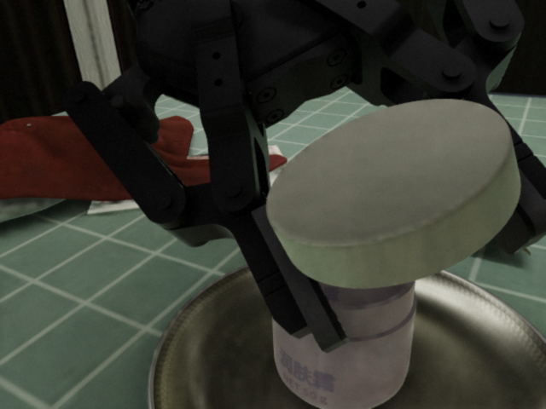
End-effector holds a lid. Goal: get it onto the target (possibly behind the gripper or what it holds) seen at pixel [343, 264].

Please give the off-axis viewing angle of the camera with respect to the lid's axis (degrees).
56 degrees
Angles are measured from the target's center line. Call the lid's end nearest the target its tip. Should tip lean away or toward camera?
toward
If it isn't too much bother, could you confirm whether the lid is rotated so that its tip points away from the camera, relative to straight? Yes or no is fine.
Yes
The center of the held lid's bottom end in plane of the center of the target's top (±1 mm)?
No
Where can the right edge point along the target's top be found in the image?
(416, 269)
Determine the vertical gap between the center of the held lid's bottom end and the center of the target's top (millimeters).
37.1 mm
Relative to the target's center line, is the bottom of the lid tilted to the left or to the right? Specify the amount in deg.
Right, 21 degrees
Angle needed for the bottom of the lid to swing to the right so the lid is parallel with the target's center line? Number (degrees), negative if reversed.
-21
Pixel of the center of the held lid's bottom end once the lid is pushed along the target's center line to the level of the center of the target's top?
(380, 328)
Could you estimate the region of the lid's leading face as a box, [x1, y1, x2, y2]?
[285, 138, 520, 288]
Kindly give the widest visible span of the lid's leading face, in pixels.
245 px
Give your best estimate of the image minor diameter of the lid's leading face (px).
136 px
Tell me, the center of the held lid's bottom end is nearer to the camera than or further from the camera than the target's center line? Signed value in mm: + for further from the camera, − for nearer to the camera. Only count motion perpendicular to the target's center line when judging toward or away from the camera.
-28.6
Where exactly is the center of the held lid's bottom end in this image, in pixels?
(391, 202)
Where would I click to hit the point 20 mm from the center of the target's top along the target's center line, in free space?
(345, 209)
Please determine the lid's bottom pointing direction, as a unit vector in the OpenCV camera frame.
[0.42, 0.77, 0.47]
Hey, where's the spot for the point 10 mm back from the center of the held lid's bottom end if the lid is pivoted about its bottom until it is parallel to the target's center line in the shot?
(394, 161)
